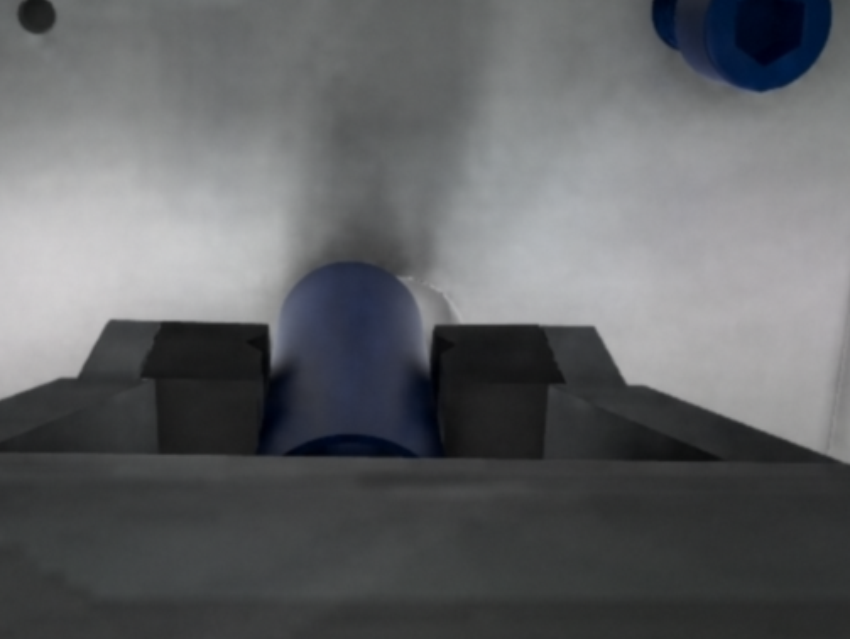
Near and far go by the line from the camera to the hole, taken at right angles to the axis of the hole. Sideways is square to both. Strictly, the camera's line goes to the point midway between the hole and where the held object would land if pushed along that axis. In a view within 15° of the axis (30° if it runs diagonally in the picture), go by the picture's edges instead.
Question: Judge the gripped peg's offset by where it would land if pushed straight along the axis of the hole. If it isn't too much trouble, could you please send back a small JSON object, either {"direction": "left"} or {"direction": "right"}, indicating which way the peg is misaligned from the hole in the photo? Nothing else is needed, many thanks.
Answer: {"direction": "left"}

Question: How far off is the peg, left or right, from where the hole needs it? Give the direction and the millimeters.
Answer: 3.3 mm left

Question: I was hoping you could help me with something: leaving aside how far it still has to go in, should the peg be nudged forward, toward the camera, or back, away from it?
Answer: back

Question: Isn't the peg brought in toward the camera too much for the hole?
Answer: Yes

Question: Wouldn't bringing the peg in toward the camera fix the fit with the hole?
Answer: No

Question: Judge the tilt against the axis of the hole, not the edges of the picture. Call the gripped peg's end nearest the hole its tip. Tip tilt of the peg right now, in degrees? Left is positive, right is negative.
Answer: -7.0°

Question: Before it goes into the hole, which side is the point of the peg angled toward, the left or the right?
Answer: It's angled toward the right.
